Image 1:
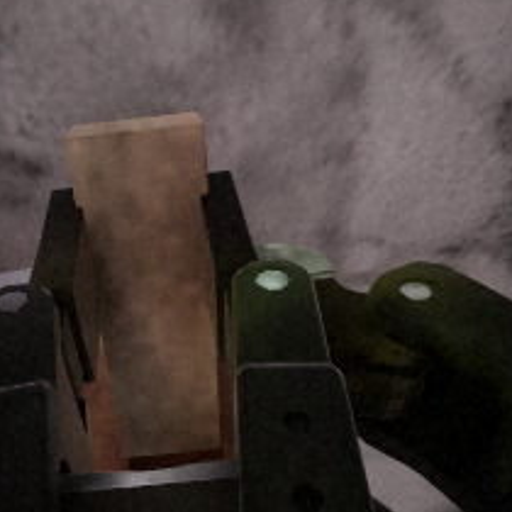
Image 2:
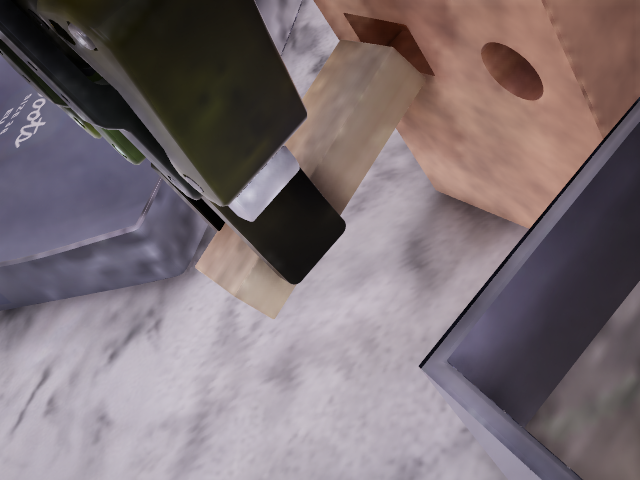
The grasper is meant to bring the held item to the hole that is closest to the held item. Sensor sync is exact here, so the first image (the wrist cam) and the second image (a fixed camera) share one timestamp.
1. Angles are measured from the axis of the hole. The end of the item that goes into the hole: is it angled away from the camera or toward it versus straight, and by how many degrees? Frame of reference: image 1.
Toward the camera, 13°
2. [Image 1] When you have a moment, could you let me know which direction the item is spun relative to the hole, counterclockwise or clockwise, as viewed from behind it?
Counterclockwise
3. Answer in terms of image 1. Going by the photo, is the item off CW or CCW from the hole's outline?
It's off 4° CCW.
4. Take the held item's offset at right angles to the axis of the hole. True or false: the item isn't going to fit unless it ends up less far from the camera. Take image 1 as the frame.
True
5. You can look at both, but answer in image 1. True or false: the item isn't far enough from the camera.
False
